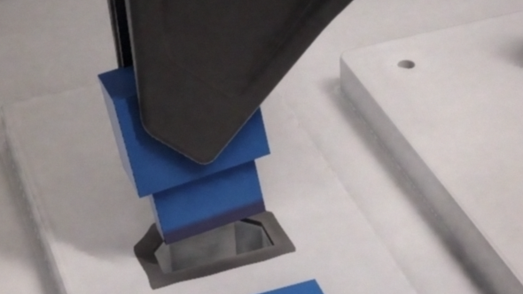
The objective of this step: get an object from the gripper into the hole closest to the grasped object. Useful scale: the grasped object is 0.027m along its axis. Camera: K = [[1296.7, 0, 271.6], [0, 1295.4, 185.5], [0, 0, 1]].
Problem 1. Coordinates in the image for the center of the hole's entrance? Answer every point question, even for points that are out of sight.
(210, 241)

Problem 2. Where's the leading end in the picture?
(209, 217)

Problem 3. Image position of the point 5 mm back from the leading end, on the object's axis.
(203, 190)

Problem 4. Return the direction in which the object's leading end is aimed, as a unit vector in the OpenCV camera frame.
[0.19, 0.86, 0.47]

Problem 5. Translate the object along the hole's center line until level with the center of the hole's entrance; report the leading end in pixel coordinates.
(211, 240)

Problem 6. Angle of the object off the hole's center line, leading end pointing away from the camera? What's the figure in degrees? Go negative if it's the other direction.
-9

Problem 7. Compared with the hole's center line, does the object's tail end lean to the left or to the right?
left

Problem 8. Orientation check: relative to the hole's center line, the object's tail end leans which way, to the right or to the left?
left
